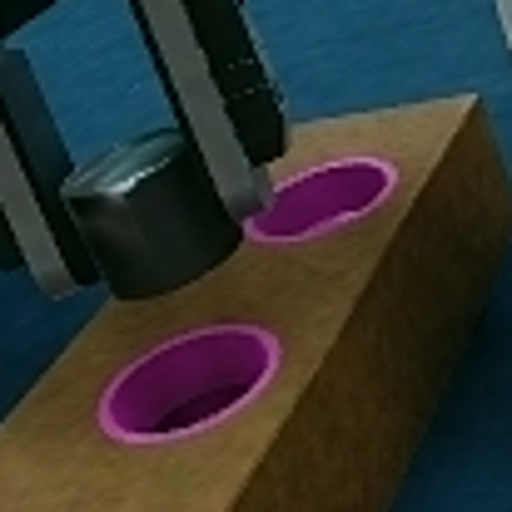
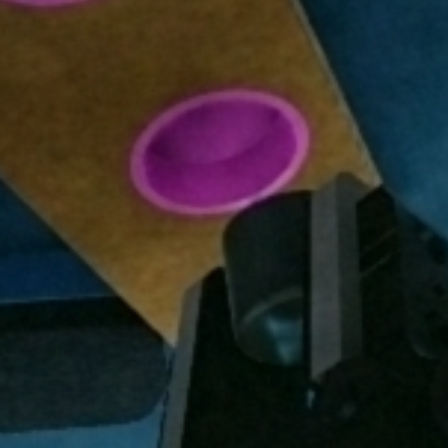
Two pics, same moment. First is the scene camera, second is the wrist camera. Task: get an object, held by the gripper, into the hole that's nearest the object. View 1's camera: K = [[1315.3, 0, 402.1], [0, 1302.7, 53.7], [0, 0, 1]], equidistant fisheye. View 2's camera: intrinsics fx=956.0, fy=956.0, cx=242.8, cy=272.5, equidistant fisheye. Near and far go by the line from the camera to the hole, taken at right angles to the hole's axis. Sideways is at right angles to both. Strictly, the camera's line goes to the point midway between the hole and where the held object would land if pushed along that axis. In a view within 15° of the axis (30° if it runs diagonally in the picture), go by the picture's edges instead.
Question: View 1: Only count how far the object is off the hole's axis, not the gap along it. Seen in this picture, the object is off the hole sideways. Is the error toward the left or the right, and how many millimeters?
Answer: Toward the right, 6.5 mm
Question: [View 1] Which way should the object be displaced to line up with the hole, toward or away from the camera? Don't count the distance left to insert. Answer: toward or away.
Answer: away
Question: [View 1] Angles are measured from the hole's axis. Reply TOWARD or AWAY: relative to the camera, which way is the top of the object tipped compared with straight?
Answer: AWAY
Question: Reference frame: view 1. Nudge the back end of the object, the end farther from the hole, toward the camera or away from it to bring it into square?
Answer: Toward the camera
